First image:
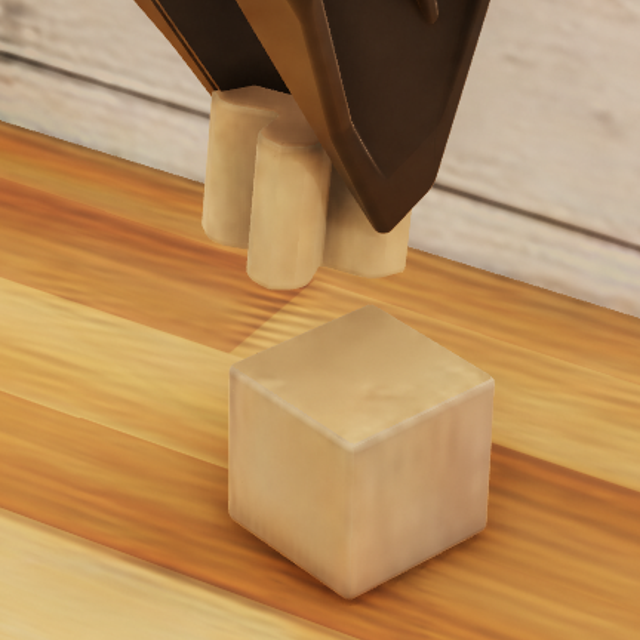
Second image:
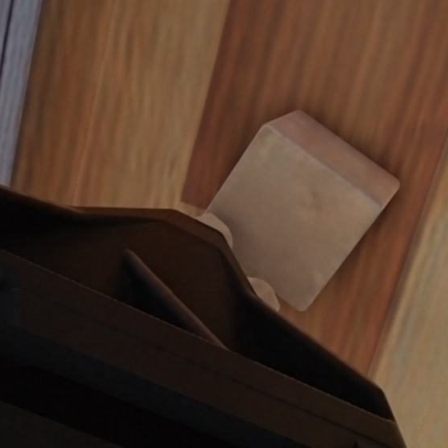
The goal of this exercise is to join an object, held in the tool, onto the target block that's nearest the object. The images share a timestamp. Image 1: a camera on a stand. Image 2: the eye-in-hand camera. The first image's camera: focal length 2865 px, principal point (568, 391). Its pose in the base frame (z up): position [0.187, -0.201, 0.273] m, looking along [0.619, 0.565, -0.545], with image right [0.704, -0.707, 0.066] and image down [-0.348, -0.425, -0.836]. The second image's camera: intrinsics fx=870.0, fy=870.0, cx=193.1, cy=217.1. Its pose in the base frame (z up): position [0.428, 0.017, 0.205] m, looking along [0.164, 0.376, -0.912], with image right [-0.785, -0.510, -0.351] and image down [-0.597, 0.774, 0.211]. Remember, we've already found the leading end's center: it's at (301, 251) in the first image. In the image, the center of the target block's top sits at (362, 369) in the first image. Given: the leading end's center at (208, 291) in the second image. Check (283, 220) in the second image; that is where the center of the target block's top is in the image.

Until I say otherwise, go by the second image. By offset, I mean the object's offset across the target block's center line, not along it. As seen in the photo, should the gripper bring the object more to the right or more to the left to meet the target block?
It should bring it more to the right.
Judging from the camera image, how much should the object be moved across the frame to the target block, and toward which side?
13 mm toward the right
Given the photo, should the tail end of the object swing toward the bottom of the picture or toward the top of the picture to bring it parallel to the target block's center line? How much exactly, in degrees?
Down, 2°
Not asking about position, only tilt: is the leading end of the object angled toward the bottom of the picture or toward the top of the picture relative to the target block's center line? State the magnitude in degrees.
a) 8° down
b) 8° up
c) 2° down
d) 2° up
c
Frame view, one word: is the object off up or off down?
down
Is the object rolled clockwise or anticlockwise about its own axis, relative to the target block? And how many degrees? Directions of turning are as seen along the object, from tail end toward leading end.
Clockwise, 14°
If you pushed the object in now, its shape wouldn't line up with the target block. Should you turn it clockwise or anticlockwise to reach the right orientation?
Turn it anticlockwise.
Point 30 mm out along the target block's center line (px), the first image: (367, 201)
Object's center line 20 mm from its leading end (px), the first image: (312, 135)
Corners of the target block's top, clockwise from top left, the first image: (225, 362), (371, 298), (499, 375), (352, 445)
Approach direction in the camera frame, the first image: [-0.07, 0.84, 0.54]
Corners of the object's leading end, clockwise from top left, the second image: (133, 278), (213, 206), (290, 306), (203, 373)
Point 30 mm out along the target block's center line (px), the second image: (240, 255)
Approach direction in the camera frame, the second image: [0.35, -0.21, 0.91]
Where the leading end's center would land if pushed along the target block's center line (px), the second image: (226, 276)
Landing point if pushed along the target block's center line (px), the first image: (300, 314)
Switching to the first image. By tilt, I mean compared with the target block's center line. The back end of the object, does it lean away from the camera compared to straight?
Yes
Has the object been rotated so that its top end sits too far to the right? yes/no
yes
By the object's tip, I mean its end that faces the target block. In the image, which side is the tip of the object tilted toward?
Left
